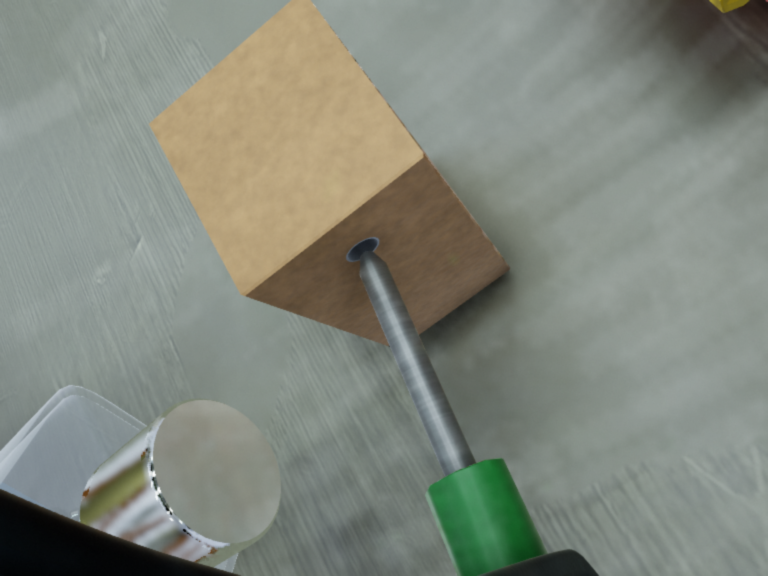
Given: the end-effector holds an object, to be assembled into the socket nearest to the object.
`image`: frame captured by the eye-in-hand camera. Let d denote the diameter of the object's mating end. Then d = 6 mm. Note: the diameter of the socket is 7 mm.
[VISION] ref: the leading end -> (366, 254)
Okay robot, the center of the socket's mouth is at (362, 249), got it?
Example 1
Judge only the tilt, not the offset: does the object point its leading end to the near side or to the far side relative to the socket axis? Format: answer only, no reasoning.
Far side
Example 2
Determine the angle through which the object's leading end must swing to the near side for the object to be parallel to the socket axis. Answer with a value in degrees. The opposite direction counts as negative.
+5
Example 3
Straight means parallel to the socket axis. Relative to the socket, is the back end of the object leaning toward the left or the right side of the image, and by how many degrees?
Toward the left side, 8 degrees
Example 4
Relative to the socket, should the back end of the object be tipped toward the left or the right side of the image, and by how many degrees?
Toward the right side, 8 degrees
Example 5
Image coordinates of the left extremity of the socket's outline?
(348, 258)
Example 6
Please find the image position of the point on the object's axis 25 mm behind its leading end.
(412, 359)
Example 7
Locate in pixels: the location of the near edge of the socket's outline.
(358, 243)
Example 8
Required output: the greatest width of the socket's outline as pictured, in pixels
34
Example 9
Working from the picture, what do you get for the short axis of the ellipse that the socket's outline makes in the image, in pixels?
14
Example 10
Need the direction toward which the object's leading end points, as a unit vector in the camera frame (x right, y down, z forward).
[-0.36, -0.82, 0.44]
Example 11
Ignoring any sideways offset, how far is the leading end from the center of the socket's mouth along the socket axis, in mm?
1 mm
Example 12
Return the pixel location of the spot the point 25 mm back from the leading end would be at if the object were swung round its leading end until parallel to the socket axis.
(430, 353)
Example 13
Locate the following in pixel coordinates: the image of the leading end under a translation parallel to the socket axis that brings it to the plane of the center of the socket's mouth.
(363, 249)
